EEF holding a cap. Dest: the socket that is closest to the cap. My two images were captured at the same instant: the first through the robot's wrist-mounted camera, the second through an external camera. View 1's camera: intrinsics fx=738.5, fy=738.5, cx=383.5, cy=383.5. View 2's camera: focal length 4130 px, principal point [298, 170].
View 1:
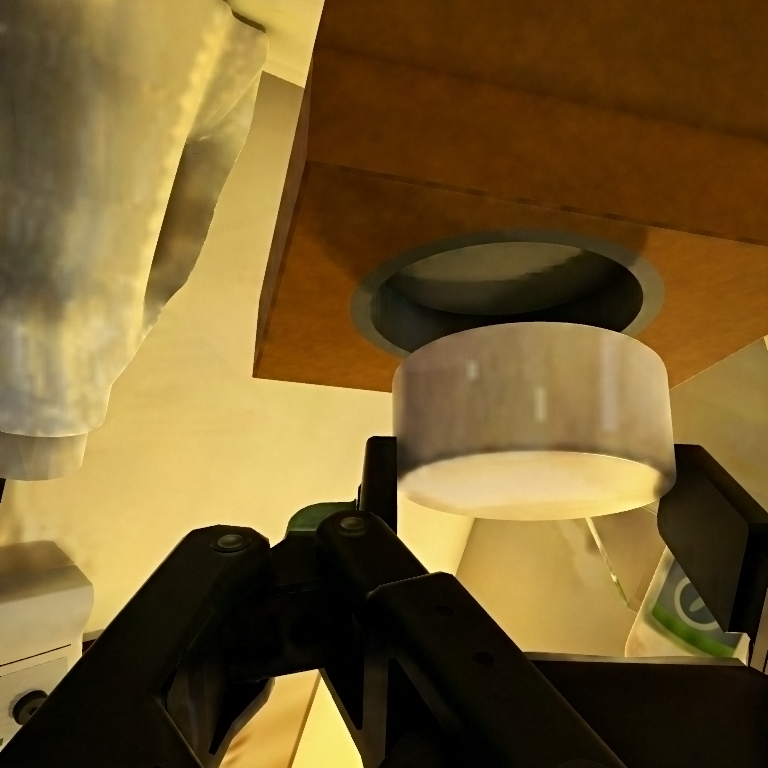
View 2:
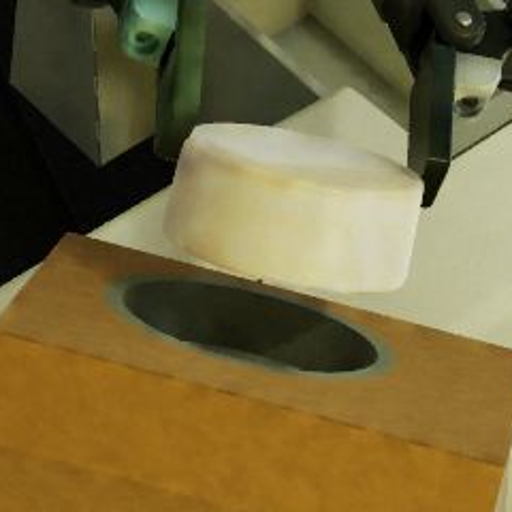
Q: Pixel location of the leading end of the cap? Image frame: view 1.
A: [524, 380]

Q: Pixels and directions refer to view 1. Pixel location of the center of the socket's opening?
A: [502, 314]

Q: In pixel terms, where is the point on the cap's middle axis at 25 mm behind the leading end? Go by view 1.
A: [529, 484]

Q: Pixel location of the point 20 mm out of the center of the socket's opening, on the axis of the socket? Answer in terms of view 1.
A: [506, 390]

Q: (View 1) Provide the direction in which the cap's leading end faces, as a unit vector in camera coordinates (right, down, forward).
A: [0.04, -0.92, 0.39]

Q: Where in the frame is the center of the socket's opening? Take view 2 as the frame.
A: [250, 325]

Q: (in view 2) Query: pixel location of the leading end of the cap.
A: [282, 258]

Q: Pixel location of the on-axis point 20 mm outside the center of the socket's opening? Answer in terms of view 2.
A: [268, 249]

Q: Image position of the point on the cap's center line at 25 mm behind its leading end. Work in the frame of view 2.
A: [303, 161]

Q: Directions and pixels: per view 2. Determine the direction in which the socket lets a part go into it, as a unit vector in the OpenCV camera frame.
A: [-0.23, 0.95, 0.22]

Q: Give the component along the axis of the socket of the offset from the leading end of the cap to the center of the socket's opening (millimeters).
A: 18.0 mm

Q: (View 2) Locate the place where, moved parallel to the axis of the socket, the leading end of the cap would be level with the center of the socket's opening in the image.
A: [265, 326]

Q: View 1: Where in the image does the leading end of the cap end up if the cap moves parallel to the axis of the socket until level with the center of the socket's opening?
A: [521, 310]

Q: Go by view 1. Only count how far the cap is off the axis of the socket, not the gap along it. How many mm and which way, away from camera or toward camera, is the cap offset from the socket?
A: 1.2 mm toward the camera.

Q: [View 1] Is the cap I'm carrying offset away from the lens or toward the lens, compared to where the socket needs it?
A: It's offset toward the lens.

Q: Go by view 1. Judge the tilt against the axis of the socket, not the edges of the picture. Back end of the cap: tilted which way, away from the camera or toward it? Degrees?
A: Toward the camera, 2°
